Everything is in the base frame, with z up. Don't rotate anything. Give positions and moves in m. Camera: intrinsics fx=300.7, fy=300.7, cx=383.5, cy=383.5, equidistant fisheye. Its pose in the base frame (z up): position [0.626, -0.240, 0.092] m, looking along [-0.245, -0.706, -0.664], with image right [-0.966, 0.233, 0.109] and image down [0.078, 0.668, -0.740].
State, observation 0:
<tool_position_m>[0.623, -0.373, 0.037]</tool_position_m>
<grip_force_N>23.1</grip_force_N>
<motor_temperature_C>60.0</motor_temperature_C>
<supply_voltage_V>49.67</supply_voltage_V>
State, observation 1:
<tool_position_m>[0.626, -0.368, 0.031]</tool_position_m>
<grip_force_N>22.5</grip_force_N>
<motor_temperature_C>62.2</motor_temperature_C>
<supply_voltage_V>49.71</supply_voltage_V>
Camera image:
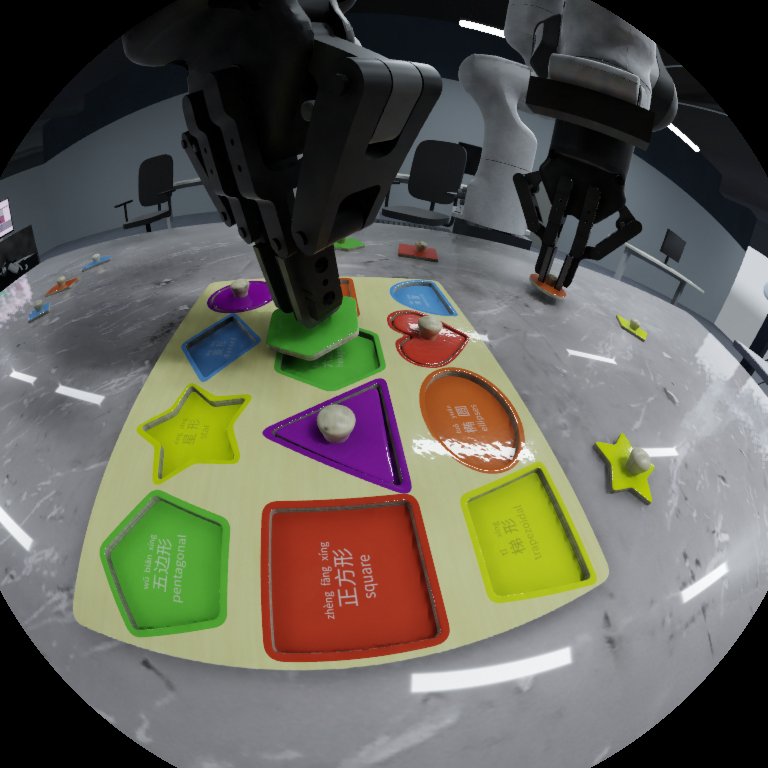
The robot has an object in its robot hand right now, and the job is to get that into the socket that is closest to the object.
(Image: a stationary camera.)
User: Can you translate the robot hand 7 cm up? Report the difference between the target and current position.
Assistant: [0.000, 0.000, 0.070]
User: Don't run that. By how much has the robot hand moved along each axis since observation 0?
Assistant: [0.003, 0.005, -0.006]
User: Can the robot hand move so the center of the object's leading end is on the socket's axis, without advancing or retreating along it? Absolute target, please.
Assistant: [0.619, -0.358, 0.031]
